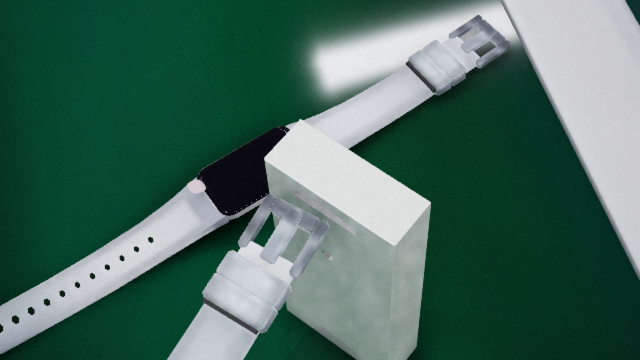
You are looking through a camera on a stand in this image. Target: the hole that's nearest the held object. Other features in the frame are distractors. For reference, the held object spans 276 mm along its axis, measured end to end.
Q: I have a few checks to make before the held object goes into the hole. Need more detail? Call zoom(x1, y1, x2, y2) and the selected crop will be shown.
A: zoom(120, 30, 450, 360)
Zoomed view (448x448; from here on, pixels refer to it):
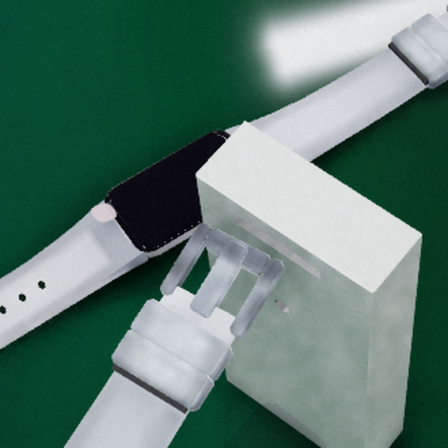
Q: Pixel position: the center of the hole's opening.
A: [277, 246]
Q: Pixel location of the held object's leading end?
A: [245, 241]
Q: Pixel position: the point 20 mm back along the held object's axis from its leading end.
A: [191, 321]
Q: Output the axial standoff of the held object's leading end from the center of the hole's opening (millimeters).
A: 4.6
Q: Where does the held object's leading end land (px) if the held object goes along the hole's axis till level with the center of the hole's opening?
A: [259, 225]
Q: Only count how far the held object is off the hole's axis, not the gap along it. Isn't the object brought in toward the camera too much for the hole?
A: Yes
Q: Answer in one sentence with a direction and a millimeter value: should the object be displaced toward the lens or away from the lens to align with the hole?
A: It should be displaced 1.8 mm away from the lens.
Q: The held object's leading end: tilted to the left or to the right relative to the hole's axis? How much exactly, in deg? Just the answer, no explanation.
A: 8° left
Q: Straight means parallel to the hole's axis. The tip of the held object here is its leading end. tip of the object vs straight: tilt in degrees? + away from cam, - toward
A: -10°
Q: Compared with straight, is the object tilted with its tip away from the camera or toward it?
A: It's tilted with its tip toward the camera.
